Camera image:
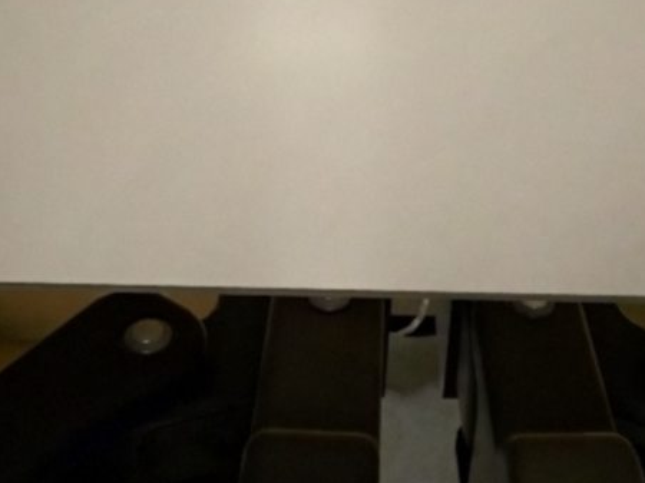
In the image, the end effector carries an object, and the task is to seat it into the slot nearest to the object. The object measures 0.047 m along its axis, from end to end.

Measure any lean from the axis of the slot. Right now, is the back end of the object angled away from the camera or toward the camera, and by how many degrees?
Away from the camera, 8 degrees

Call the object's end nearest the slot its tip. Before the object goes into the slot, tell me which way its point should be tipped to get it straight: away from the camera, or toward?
Away

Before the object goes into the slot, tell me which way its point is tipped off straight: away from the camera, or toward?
Toward

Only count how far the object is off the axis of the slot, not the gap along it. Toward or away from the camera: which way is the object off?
Toward the camera

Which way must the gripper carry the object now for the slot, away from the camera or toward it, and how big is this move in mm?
Away from the camera, 4 mm.
